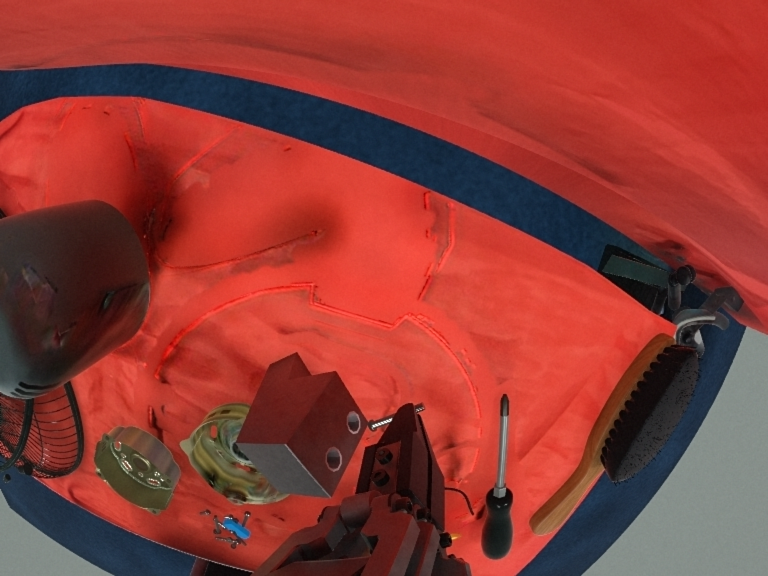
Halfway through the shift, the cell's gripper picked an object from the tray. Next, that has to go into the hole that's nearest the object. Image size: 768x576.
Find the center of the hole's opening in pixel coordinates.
(353, 422)
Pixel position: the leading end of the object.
(369, 426)
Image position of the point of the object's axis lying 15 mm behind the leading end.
(397, 416)
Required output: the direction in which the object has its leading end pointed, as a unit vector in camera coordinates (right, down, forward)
[-0.88, 0.44, 0.19]
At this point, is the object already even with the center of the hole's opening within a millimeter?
no
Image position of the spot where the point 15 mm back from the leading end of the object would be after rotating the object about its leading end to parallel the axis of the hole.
(396, 423)
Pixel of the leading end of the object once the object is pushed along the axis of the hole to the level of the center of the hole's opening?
(354, 428)
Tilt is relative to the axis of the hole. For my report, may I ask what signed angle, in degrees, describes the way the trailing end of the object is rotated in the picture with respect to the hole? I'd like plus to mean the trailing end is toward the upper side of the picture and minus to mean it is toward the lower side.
+13°
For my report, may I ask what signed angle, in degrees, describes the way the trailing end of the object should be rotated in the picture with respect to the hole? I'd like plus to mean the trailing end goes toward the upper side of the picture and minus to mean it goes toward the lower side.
-13°
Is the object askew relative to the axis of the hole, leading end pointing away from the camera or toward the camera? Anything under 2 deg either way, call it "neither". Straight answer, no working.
toward
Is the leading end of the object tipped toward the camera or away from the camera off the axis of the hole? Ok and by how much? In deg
10 deg toward
